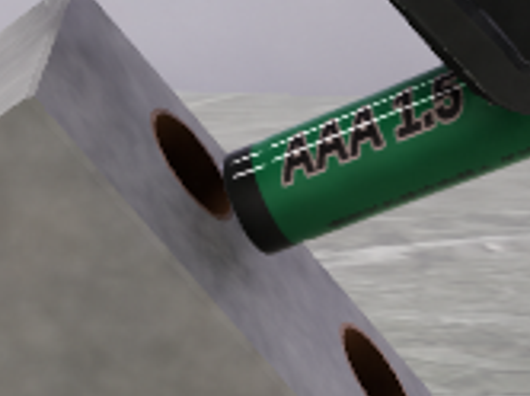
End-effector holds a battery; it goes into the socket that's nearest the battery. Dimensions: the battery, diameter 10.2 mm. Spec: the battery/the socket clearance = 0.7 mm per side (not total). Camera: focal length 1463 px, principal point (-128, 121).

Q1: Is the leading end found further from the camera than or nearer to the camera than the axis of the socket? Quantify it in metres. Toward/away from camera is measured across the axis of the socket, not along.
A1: Nearer, 0.0042 m
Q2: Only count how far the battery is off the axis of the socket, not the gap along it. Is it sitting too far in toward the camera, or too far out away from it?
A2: Too far in toward the camera
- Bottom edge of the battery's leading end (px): (265, 257)
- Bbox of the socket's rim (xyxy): [154, 113, 230, 215]
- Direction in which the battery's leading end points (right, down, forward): [-0.80, 0.39, 0.46]
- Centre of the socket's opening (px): (192, 163)
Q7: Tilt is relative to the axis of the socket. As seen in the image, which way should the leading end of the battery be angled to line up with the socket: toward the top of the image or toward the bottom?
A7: bottom
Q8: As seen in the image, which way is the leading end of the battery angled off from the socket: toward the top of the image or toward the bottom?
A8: top
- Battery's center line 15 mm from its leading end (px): (398, 145)
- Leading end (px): (242, 206)
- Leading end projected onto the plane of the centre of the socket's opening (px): (214, 223)
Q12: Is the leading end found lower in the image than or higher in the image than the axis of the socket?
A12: Lower
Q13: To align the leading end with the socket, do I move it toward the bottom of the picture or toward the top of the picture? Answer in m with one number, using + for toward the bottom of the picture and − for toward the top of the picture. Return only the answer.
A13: -0.0059
